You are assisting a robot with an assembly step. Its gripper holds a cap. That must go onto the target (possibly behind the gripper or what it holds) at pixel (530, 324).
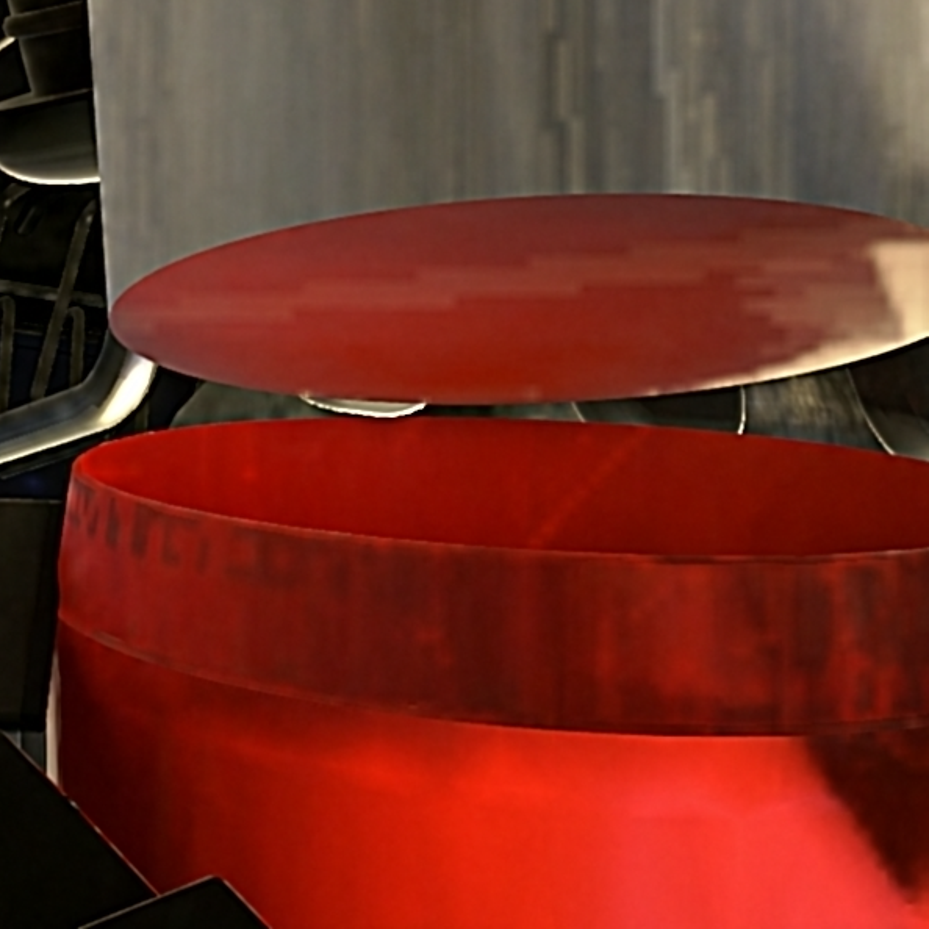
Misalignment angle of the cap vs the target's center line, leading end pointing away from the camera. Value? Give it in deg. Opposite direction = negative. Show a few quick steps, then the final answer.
If it were straight, the cap would be seen about 81° from end-on
It's seen about 98° from end-on
Its back end leans 98 - 81 = 17° away from the camera, so its leading end points towards the camera
Answer: -17
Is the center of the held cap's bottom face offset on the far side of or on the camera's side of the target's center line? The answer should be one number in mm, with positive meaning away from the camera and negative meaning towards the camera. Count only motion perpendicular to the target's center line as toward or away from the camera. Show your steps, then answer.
Leading end at [539, 468], target at [530, 324]
Gap along the axis ≈ 11.2 mm
Pushed straight on, it lands at [528, 326]
Its miss has a component of 1.9 px away from the camera
Scale that way ≈ 3.02 px/mm
Offset = 1.9 / 3.02 = 0.6 mm
Answer: 0.6
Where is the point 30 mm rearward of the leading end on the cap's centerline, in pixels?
[535, 865]
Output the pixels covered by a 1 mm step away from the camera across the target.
3.0
